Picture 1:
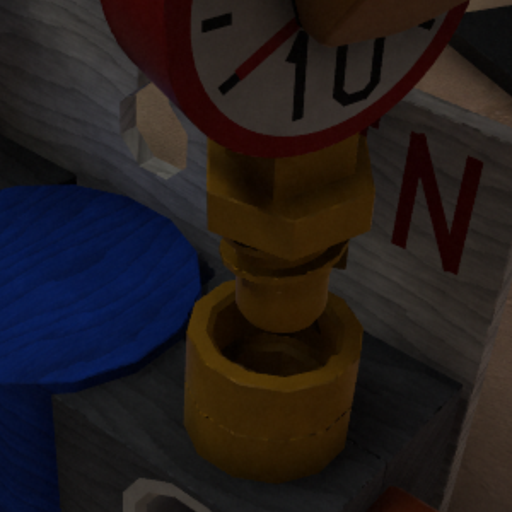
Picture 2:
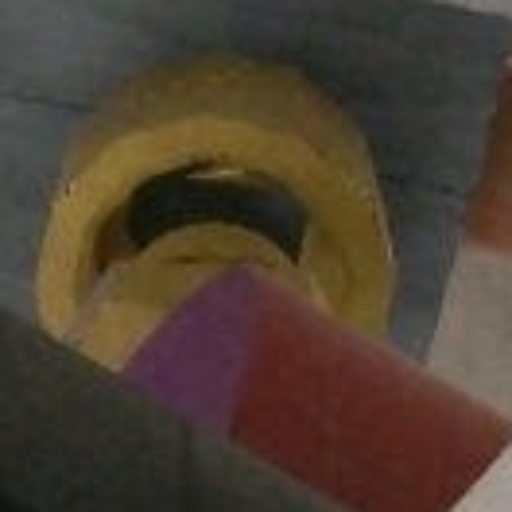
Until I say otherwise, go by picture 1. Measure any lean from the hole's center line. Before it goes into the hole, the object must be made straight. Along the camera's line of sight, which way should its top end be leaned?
Away from the camera

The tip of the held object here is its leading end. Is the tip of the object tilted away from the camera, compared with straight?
Yes

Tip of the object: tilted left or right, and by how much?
Right by 2°

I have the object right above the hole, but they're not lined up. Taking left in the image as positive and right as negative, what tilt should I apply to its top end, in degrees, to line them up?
-2°
